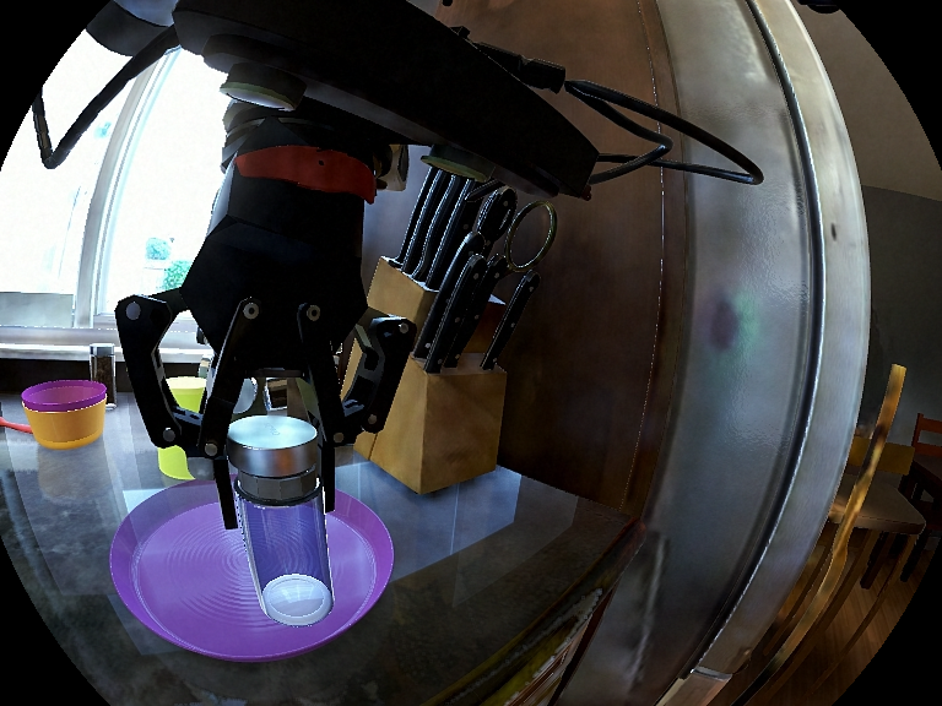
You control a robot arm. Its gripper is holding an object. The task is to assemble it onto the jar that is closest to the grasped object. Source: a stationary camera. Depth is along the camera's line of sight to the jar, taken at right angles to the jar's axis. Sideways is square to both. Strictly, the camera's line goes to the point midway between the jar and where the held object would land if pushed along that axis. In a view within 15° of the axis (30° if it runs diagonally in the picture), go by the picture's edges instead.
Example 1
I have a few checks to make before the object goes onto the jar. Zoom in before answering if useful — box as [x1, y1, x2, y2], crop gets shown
[200, 360, 380, 540]
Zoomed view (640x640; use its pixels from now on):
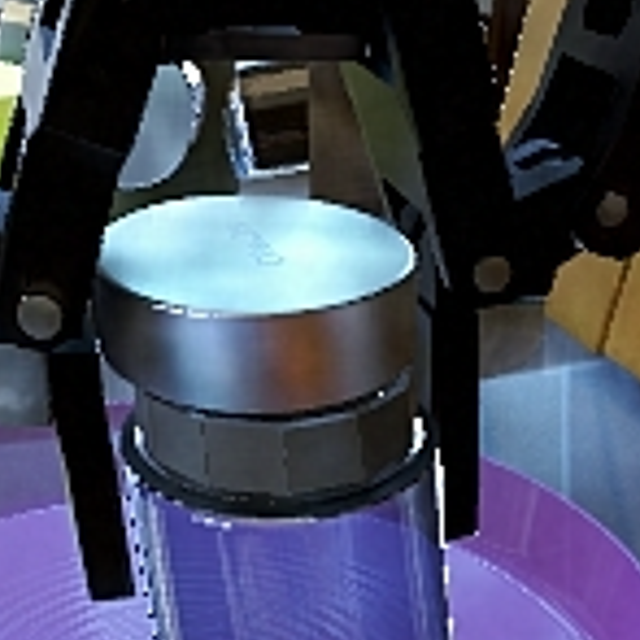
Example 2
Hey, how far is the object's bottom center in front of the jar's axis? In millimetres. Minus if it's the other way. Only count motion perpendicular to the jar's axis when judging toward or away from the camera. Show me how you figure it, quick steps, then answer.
Bottom at [257, 336], jar at [273, 361]
Gap along the axis ≈ 1.0 mm
Pushed straight on, it lands at [257, 343]
Its miss has a component of 18.2 px away from the viewer
Scale that way ≈ 3.13 px/mm
Offset = 18.2 / 3.13 = 5.8 mm
Answer: -5.8
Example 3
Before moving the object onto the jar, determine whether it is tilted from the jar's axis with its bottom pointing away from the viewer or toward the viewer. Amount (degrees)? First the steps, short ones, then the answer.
Bottom at [257, 336]
10 mm back along its center line: [253, 265]
If it were straight, that would be at [253, 264]
The difference has a component of 0.7 px toward the viewer
At about 2.66 px/mm, that's 0.7 / 2.66 = 0.3 mm
Its back end leans asin(0.3 / 10) = 2° that way, so its bottom points away from the viewer
Answer: Away, 2°
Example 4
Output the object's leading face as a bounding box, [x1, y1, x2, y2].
[98, 275, 416, 413]
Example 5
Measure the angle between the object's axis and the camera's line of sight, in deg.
66°
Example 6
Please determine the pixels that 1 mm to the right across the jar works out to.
7.6
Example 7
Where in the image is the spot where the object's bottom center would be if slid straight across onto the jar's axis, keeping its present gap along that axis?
[272, 354]
